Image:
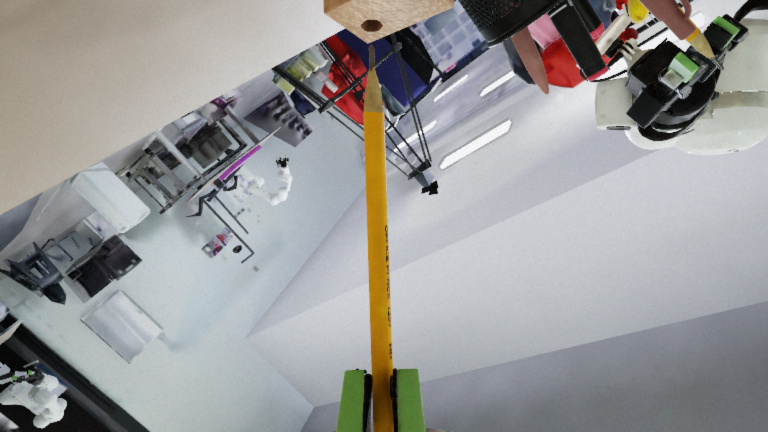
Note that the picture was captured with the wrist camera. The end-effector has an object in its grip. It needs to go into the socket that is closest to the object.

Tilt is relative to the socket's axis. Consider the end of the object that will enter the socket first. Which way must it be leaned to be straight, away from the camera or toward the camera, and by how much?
Away from the camera, 5°
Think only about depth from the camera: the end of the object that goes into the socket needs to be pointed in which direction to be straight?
Away from the camera
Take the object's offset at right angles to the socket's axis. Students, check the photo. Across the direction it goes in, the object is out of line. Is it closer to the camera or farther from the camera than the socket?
Closer
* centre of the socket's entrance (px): x=371, y=25
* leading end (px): x=371, y=44
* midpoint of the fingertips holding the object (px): x=383, y=396
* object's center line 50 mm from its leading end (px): x=375, y=179
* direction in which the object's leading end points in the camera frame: [-0.03, -1.00, 0.08]
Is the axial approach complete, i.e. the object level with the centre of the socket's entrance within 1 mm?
no
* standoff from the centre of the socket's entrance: 8.5 mm
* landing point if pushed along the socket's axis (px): x=370, y=23
